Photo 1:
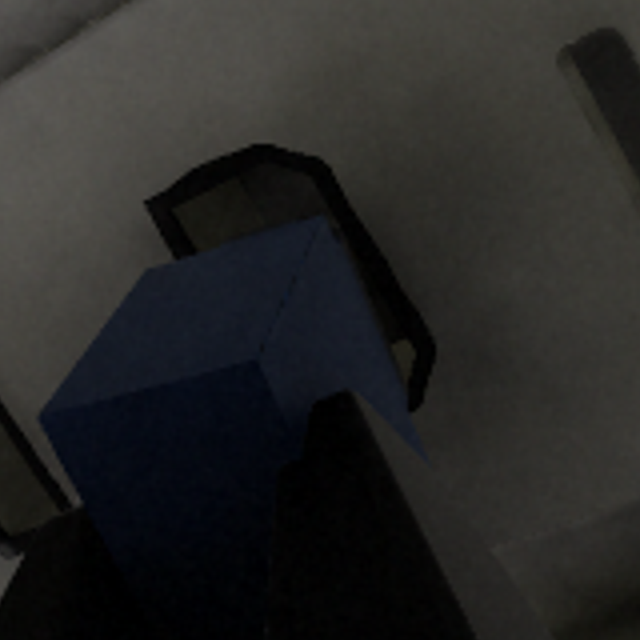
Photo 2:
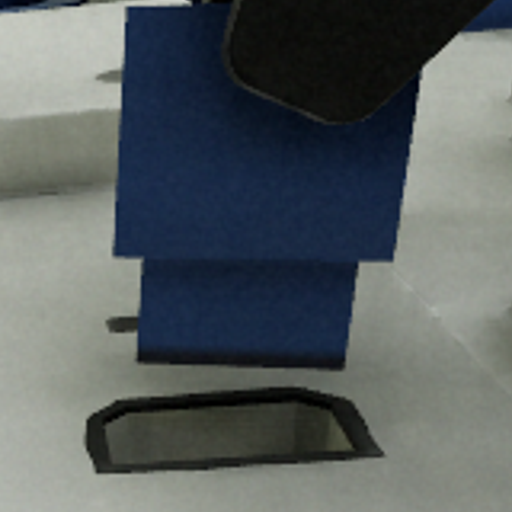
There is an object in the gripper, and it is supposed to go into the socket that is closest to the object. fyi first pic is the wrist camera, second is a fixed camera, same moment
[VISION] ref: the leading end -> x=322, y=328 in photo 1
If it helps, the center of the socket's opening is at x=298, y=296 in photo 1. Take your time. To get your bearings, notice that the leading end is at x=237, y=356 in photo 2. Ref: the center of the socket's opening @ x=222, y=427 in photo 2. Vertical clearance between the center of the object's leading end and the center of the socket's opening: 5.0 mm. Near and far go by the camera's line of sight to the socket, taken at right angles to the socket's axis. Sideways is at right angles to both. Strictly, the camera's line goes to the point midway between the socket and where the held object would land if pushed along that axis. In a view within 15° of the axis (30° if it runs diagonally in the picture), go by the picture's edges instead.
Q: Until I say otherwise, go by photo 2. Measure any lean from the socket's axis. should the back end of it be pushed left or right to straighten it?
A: left
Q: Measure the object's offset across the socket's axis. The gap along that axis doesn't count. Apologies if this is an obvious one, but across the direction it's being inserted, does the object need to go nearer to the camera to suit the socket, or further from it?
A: nearer
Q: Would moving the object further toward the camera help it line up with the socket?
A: Yes
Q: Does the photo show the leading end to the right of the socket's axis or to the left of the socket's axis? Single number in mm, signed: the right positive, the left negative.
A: +0.9
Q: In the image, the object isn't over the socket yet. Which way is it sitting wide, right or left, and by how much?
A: Right, 0.9 mm
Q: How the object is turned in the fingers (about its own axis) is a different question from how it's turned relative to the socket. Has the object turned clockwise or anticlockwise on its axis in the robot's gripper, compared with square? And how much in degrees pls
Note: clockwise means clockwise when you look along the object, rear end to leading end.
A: 9 degrees clockwise
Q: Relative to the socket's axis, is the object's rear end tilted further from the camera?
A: Yes
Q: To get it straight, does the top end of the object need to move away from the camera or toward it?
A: Toward
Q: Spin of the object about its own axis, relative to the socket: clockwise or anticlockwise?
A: Clockwise
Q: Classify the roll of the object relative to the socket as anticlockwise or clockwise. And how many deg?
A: 10 degrees clockwise
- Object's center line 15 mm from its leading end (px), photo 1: x=278, y=444
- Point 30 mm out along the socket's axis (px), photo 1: x=102, y=529
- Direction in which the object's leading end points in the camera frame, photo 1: [0.14, -0.23, 0.96]
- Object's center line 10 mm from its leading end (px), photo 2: x=249, y=234
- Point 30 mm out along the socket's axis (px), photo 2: x=241, y=41
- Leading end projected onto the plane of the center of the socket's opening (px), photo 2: x=234, y=410
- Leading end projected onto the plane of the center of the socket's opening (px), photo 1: x=345, y=298
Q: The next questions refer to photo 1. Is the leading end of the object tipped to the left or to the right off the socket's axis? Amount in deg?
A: 7 degrees left
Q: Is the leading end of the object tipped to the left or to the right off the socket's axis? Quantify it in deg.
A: 7 degrees left
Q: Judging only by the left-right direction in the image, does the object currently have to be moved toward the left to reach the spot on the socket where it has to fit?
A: Yes
